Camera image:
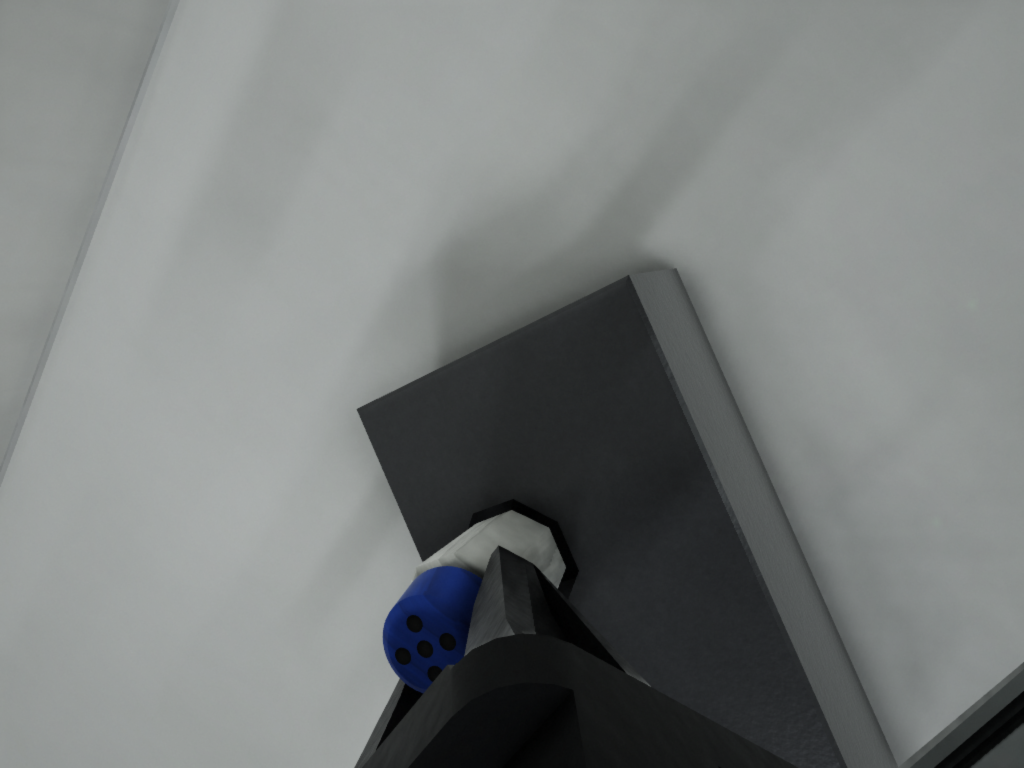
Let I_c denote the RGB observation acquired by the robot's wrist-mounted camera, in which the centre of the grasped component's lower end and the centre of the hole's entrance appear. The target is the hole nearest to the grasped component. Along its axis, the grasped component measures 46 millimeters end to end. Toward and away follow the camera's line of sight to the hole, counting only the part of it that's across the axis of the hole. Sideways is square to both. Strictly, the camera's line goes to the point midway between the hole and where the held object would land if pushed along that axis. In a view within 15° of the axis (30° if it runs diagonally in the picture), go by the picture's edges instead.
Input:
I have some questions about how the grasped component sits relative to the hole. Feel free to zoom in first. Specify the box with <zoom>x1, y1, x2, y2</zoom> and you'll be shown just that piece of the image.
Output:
<zoom>340, 458, 650, 768</zoom>
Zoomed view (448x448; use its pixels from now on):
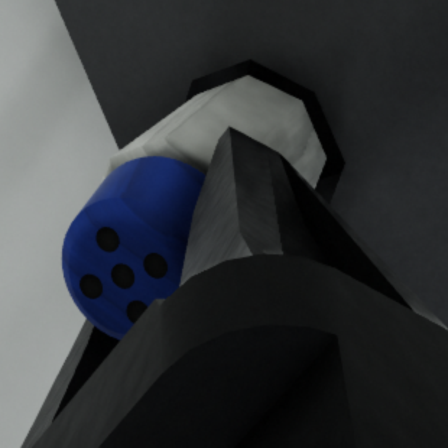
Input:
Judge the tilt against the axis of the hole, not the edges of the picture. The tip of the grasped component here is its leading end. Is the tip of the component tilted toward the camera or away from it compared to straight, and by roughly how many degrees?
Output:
Away from the camera, 7.8°
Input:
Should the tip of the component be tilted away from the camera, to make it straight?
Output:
No
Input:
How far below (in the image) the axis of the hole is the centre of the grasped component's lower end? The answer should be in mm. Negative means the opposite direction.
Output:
-0.5
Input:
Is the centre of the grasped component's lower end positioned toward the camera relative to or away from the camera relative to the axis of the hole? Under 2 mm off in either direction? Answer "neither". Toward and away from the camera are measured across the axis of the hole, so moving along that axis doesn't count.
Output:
toward
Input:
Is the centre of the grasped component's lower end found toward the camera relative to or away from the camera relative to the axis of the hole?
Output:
toward
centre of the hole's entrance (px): (256, 151)
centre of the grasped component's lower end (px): (254, 148)
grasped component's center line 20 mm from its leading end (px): (206, 195)
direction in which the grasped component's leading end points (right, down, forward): [0.33, -0.10, 0.94]
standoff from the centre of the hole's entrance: 4.0 mm
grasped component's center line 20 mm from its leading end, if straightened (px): (190, 202)
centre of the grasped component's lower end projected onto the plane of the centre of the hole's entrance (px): (265, 139)
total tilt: 8.0 deg
